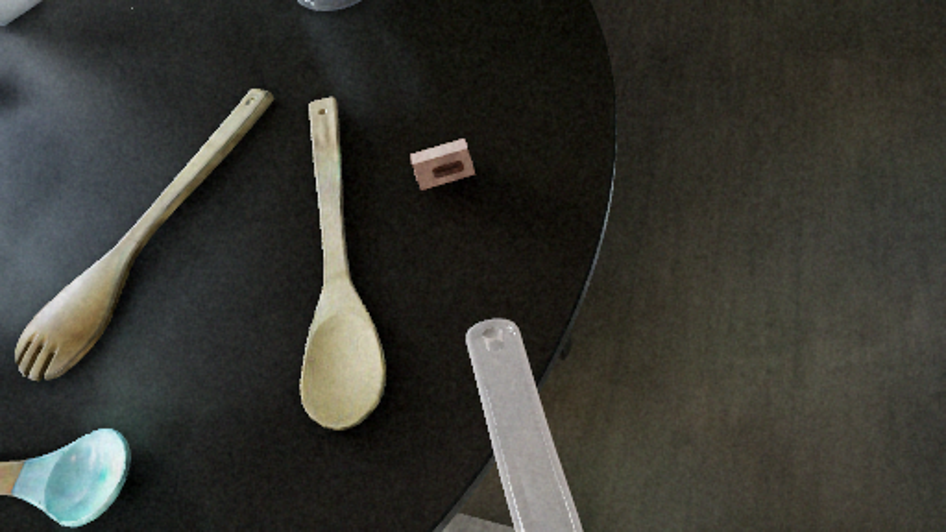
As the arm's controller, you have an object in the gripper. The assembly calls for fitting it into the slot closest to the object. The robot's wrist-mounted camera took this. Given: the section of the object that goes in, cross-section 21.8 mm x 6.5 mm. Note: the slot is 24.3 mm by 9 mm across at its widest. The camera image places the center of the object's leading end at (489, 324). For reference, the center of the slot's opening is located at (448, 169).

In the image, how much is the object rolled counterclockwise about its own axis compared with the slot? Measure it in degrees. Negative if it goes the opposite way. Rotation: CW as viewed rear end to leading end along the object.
-5
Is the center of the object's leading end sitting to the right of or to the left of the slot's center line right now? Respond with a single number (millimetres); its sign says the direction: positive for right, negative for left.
-0.7
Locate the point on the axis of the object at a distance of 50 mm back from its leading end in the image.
(510, 396)
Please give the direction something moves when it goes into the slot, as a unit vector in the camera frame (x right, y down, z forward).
[-0.11, -0.41, 0.91]
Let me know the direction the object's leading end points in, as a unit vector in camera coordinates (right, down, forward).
[-0.12, -0.43, 0.90]
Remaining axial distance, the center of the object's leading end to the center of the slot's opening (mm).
Can't tell exactly from this far: probably 201 to 251 mm. A closer look would settle it.
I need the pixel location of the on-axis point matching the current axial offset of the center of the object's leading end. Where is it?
(491, 323)
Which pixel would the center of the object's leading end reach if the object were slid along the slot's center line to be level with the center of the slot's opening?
(447, 169)
